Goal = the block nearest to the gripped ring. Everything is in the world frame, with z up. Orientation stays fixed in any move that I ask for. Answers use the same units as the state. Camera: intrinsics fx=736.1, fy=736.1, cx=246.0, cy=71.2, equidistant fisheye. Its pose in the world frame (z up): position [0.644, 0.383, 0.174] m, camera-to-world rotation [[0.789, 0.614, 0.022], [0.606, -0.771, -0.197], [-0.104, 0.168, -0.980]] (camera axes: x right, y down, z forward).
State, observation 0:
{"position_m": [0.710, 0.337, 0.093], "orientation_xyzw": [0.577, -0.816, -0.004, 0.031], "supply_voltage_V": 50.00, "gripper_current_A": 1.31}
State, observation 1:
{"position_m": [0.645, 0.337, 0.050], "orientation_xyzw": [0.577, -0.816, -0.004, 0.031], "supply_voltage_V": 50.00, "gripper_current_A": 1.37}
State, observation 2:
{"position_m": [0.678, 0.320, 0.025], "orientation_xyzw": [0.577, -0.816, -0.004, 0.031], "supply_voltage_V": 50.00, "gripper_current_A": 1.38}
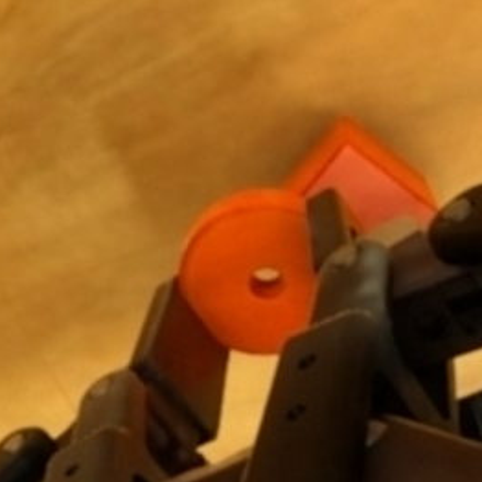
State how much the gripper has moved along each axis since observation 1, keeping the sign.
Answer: [0.033, -0.017, -0.025]

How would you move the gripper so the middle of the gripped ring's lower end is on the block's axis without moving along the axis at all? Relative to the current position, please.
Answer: [0.017, 0.015, 0.000]

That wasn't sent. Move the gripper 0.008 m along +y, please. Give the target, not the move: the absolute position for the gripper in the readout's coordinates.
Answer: [0.678, 0.328, 0.025]
